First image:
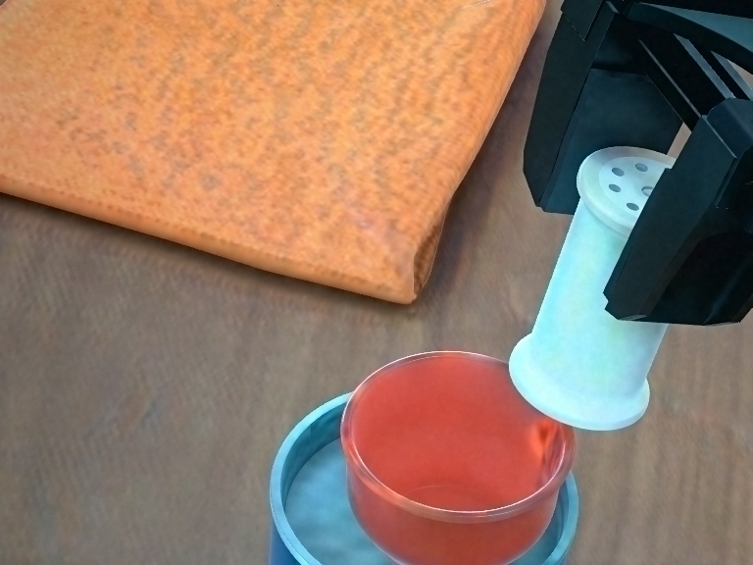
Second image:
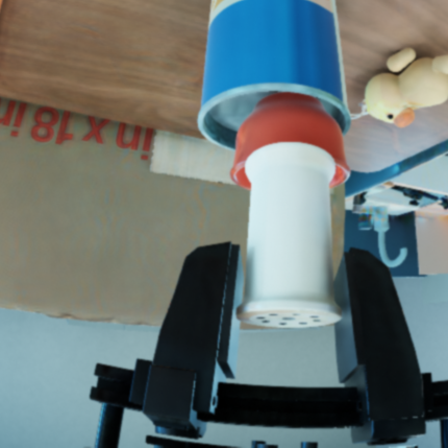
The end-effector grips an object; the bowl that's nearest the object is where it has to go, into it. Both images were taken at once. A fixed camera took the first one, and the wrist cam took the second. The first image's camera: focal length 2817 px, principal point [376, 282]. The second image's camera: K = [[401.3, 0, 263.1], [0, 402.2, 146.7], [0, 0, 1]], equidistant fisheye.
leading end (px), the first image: [578, 382]
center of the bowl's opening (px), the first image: [458, 431]
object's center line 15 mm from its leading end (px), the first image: [600, 326]
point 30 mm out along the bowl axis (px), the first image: [473, 322]
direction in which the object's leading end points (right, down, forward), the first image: [-0.25, 0.77, 0.58]
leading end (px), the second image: [290, 167]
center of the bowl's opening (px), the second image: [290, 178]
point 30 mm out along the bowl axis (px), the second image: [291, 255]
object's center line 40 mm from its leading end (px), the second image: [289, 288]
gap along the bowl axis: 4.9 mm
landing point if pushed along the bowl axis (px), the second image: [290, 153]
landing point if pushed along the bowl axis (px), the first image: [575, 399]
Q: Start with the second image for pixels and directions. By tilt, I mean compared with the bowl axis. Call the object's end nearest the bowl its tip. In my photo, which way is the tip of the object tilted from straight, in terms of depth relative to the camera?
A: Away from the camera
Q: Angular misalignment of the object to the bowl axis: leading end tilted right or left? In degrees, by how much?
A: right, 1°
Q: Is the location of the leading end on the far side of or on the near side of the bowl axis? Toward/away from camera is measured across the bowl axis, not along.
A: near side
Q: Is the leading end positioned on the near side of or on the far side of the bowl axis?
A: near side
